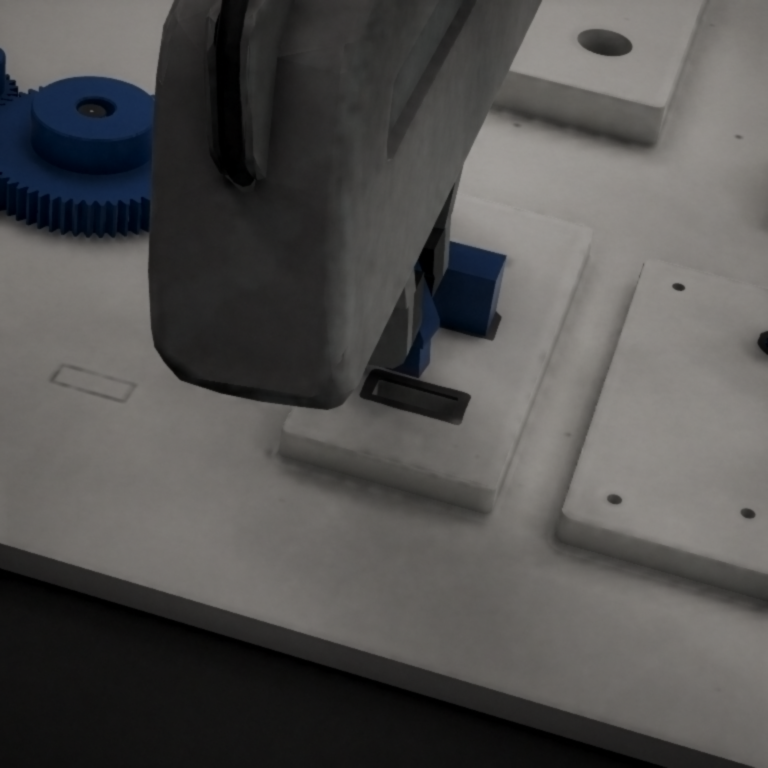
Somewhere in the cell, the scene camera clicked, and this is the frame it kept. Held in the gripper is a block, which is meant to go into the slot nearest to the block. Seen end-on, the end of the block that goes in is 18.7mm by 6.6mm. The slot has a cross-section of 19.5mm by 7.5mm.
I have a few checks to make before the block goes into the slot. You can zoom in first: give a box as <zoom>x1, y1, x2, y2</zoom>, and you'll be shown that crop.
<zoom>280, 200, 530, 450</zoom>
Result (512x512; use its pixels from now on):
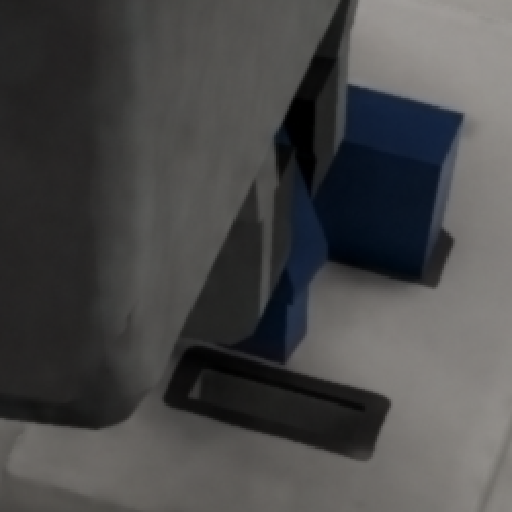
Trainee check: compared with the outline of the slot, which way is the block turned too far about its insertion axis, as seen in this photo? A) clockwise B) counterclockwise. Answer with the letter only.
A
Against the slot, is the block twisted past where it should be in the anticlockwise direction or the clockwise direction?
clockwise
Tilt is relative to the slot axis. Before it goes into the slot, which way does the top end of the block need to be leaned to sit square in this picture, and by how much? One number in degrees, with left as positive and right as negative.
-6°
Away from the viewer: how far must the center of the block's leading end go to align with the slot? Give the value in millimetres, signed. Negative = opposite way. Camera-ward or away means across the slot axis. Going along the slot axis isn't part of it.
-6.6
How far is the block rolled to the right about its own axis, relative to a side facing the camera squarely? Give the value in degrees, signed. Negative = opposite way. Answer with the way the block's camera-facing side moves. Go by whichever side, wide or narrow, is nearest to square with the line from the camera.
-23
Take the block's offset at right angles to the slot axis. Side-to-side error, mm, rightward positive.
-7.7 mm
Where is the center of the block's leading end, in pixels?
(220, 327)
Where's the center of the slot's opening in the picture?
(276, 401)
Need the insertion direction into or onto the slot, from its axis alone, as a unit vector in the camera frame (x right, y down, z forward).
[-0.12, 0.78, 0.61]
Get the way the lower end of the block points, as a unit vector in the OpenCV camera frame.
[-0.03, 0.79, 0.61]
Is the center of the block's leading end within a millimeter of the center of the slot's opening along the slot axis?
No
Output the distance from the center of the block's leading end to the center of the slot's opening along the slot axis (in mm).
4.1 mm
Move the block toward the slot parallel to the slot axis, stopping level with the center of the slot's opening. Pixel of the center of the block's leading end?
(216, 355)
